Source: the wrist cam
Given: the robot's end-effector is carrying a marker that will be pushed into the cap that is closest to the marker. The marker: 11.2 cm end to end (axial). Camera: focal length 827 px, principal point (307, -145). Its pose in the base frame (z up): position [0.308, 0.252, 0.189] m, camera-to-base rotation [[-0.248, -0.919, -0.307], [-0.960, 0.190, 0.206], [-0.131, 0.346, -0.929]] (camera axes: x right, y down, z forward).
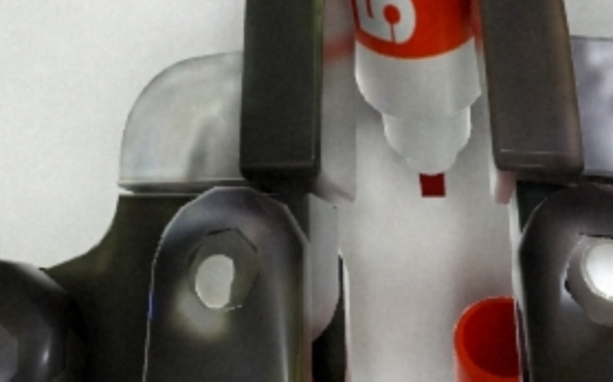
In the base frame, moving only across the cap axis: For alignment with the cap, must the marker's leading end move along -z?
no
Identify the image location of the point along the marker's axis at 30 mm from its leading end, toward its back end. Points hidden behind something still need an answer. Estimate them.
(414, 20)
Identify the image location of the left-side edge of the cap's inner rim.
(462, 340)
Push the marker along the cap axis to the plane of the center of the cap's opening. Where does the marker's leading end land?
(455, 327)
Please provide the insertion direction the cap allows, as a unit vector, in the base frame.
[-1.00, 0.08, 0.00]
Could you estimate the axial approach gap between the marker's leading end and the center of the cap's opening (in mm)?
26 mm
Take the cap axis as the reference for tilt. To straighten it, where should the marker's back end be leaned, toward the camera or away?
It should be leaned away from the camera.
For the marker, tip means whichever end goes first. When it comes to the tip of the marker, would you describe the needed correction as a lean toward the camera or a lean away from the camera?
Toward
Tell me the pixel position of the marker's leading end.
(433, 187)
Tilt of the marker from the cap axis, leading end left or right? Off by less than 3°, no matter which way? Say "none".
none
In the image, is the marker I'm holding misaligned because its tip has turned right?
No
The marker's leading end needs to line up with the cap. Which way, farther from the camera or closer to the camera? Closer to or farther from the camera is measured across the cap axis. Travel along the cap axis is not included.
closer
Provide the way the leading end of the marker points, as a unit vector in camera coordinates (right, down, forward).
[0.15, 0.86, 0.48]
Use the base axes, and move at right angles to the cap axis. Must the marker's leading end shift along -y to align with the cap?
yes
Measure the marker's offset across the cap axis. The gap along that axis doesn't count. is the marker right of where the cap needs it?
no
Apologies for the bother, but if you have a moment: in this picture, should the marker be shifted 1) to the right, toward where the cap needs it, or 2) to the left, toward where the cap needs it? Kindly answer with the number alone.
1
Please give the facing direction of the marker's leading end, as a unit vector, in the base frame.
[-0.98, 0.12, -0.17]
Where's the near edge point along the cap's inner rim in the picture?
(511, 377)
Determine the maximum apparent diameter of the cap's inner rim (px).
86 px
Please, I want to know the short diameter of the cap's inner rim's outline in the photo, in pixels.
73 px
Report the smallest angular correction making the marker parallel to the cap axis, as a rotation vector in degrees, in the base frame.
[1, 10, 3]
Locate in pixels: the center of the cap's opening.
(505, 338)
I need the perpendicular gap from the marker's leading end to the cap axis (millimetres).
7 mm
